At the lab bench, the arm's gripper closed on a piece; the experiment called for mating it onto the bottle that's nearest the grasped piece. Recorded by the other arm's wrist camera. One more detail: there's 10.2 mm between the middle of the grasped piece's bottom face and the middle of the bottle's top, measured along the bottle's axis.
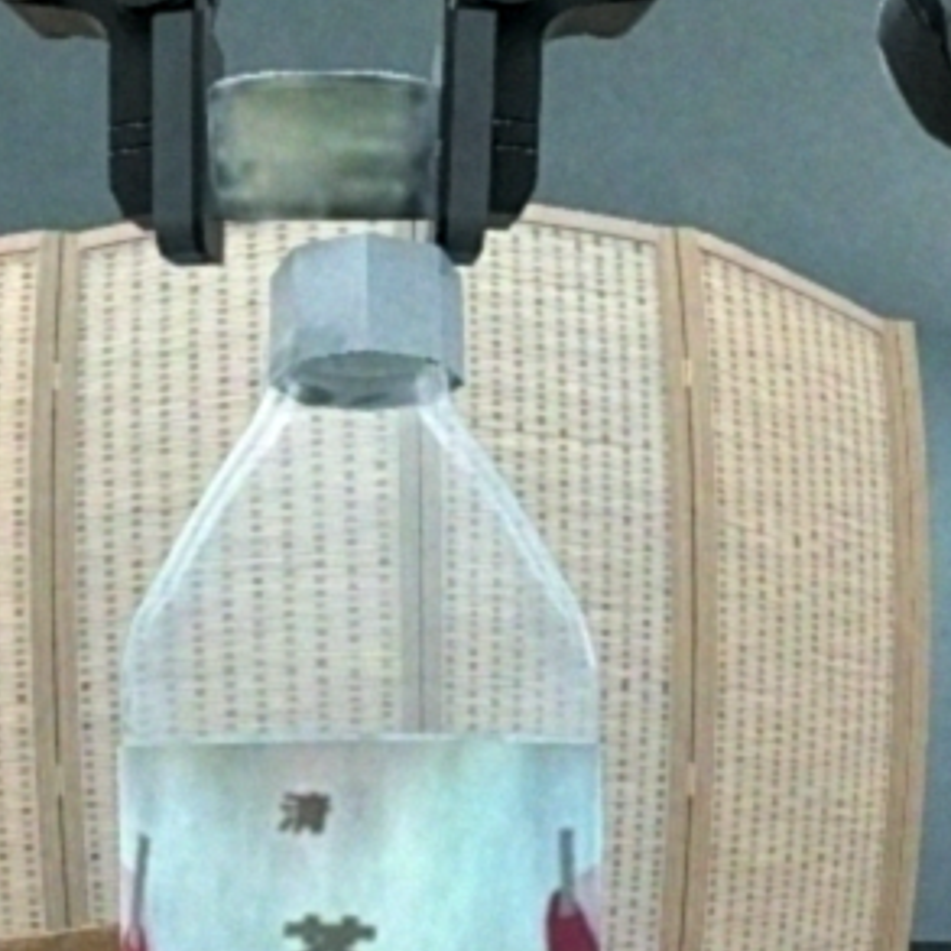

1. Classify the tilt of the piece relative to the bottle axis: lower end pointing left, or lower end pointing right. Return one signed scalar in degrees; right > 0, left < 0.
-1
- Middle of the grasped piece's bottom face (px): (323, 214)
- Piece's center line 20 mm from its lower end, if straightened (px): (322, 111)
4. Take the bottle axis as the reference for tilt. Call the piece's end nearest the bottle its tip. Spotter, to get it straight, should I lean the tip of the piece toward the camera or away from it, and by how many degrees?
Toward the camera, 33°
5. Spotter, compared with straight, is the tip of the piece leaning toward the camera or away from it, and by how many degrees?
Away from the camera, 33°
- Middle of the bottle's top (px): (366, 273)
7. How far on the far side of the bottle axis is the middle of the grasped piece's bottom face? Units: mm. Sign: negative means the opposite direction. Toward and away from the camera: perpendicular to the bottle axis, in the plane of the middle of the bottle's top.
-0.3
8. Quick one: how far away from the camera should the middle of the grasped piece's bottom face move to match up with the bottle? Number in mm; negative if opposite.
+0.3
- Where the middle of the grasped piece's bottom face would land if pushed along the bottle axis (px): (323, 273)
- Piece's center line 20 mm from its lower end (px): (323, 87)
